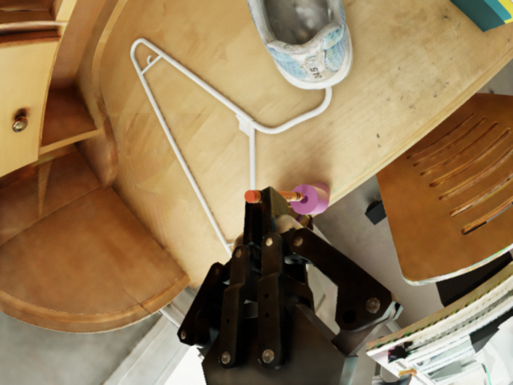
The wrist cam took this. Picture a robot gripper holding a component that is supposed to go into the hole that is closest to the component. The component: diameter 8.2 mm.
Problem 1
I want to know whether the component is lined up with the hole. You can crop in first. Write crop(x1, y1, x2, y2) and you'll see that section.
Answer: crop(250, 140, 350, 240)
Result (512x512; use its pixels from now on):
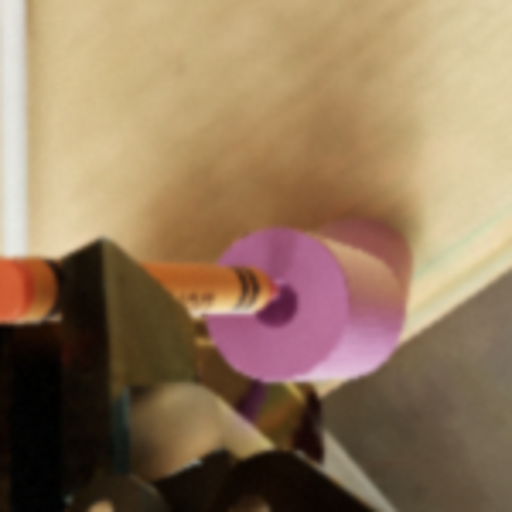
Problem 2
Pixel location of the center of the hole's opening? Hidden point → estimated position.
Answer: (275, 304)
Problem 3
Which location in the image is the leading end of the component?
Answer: (271, 289)
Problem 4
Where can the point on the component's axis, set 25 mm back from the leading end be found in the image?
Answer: (216, 289)
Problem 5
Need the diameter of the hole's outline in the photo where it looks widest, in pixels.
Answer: 48
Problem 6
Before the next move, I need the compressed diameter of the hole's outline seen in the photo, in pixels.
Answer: 45
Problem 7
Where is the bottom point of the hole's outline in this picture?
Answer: (271, 327)
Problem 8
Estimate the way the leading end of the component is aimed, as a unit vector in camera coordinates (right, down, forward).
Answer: [0.54, 0.01, 0.84]
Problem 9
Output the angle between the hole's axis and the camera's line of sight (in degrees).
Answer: 19
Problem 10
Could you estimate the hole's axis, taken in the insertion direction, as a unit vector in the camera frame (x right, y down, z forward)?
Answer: [0.50, 0.07, 0.86]
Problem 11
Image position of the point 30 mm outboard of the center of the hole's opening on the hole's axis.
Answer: (216, 296)
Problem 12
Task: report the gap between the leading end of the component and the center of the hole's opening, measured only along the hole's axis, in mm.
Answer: 2.4
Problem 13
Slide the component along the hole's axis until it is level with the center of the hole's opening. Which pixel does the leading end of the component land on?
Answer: (275, 289)
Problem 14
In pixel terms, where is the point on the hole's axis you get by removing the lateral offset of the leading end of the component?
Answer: (271, 303)
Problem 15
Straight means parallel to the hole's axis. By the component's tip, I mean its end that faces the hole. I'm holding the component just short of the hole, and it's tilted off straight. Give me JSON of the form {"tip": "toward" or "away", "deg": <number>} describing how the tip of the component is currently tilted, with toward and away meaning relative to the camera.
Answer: {"tip": "toward", "deg": 2}
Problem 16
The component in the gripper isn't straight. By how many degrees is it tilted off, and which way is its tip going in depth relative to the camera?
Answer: 2°, tip toward the camera
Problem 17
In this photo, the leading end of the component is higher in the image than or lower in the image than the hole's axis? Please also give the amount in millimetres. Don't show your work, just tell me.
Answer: 2.6 mm higher
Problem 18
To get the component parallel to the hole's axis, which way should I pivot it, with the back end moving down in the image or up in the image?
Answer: Up
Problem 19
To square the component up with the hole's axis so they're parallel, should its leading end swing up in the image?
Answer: No
